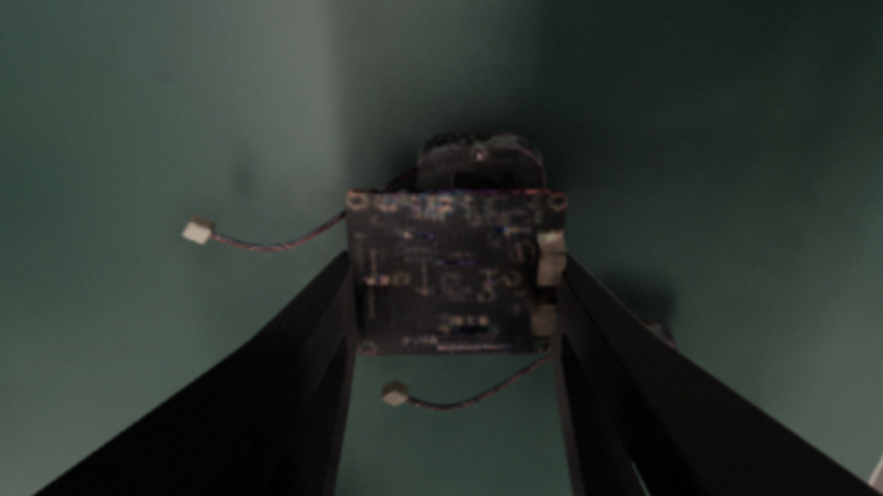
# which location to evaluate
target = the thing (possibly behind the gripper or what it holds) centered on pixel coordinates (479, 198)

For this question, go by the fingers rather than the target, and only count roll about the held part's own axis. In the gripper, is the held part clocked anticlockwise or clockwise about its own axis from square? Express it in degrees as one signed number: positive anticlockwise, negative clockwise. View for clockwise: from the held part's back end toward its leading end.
-0.6
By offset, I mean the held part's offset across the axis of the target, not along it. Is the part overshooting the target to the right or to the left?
left
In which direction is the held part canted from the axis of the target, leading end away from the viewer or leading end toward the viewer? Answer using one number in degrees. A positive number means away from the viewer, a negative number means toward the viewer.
1.1
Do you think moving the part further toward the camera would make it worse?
No
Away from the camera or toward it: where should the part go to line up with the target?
Toward it
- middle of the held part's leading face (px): [454, 272]
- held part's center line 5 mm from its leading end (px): [455, 293]
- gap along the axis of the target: 11.2 mm
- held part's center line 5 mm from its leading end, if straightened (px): [454, 293]
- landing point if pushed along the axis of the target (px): [455, 232]
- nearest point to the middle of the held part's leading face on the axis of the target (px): [481, 237]
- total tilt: 1.2°
